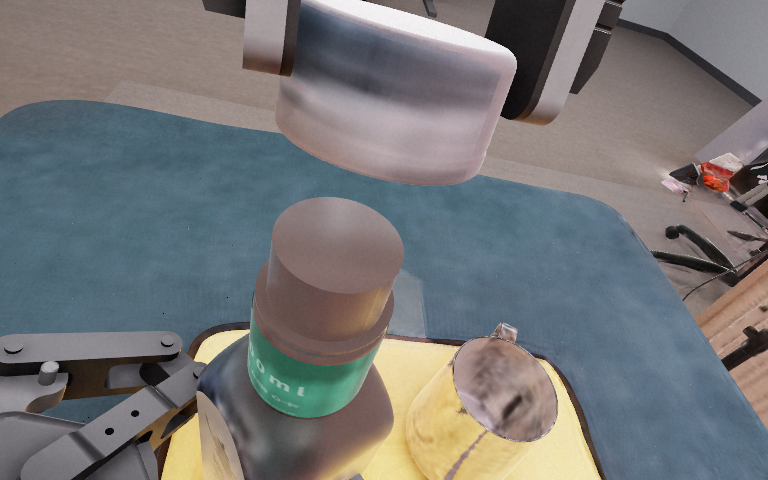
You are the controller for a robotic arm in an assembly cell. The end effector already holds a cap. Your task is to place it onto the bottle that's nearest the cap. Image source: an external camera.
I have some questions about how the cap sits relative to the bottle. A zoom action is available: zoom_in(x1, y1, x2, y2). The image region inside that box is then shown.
zoom_in(310, 0, 710, 400)
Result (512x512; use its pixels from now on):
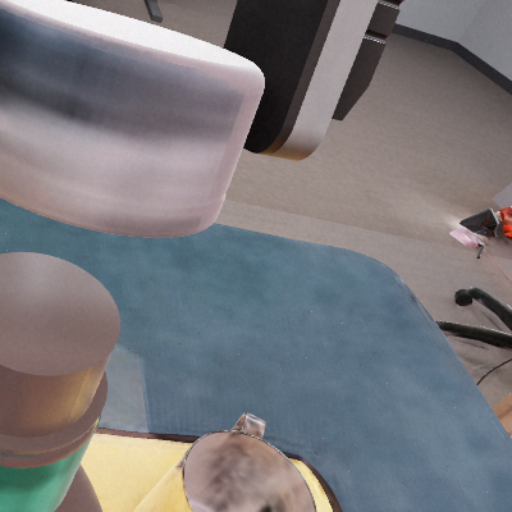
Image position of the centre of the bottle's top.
(38, 307)
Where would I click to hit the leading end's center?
(89, 176)
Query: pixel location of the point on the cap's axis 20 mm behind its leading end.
(125, 31)
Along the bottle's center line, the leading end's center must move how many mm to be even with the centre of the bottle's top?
29.9 mm
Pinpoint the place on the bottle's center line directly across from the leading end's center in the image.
(77, 168)
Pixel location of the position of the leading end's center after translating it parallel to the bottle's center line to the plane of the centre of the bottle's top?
(48, 315)
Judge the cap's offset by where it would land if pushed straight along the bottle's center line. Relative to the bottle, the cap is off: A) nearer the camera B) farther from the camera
A
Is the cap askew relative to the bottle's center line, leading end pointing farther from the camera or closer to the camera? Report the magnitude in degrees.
Closer, 11 degrees
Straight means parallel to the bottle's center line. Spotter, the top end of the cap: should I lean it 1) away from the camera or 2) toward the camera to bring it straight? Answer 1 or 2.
2
